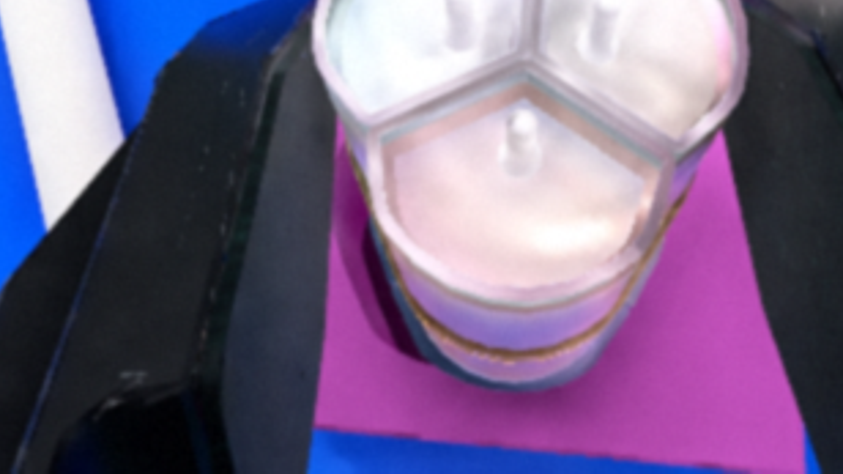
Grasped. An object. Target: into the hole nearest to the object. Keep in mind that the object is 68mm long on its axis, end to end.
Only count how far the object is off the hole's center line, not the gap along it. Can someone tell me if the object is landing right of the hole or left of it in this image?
It's landing right of it.

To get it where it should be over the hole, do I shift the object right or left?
left

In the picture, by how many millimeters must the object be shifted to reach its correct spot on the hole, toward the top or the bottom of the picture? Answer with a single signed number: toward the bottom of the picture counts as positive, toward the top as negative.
-3.0 mm

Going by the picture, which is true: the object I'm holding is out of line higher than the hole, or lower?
lower
